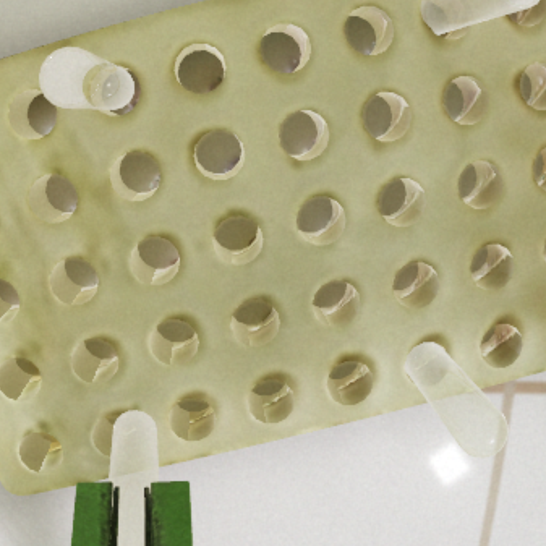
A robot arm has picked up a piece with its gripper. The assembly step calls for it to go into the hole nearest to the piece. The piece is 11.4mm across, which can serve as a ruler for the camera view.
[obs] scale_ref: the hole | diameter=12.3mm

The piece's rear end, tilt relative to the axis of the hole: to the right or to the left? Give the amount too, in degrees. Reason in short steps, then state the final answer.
Leading end at (134, 429)
50 mm back along its center line: (132, 527)
If it were straight, that would be at (113, 525)
The difference has a component of 18.8 px to the right
At about 4.97 px/mm, that's 18.8 / 4.97 = 3.8 mm
Its rear end leans asin(3.8 / 50) = 4° that way, so its leading end points to the left
=> right, 4 degrees
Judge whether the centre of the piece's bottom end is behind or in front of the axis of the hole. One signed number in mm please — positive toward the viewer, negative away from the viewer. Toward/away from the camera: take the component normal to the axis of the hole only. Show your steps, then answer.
Leading end at (134, 429), hole at (115, 436)
Gap along the axis ≈ 3.4 mm
Pushed straight in, it lands at (136, 425)
Its miss has a component of 16.5 px toward the viewer
Scale that way ≈ 3.47 px/mm
Offset = 16.5 / 3.47 = 4.8 mm
=> +4.8
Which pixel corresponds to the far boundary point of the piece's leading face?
(130, 449)
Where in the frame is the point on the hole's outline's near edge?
(120, 415)
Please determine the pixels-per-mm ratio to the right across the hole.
3.8
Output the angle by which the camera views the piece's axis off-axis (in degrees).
23 degrees
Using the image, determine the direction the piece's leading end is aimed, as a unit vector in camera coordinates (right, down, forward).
[-0.05, -0.29, 0.96]
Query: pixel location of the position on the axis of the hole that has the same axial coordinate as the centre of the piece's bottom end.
(113, 441)
